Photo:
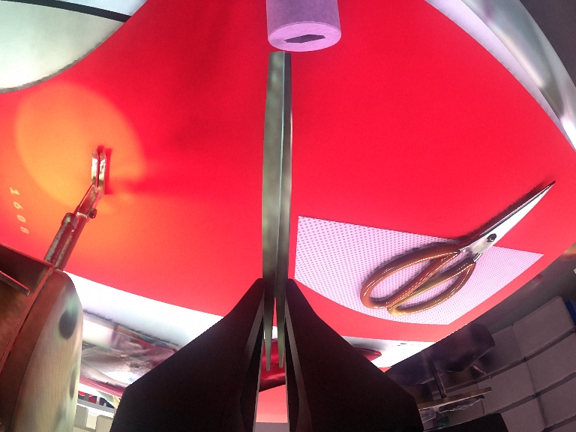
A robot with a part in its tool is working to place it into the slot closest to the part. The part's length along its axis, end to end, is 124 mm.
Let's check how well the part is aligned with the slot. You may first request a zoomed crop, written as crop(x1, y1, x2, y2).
crop(200, 0, 380, 180)
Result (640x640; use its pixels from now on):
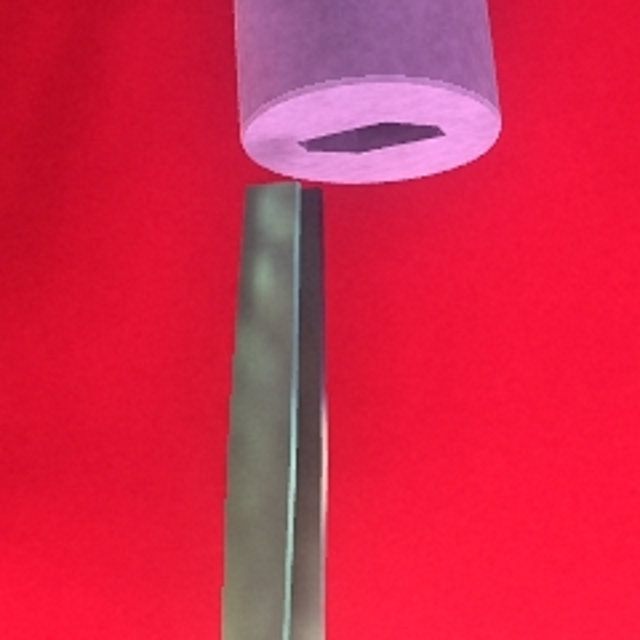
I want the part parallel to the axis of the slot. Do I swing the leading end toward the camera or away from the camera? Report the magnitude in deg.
away, 7°
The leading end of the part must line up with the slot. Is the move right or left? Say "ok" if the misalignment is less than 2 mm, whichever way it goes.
right
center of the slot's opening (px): (371, 138)
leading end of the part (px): (284, 184)
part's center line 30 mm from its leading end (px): (274, 517)
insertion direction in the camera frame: [-0.06, -0.98, -0.17]
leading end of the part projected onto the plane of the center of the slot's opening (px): (281, 140)
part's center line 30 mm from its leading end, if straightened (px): (303, 516)
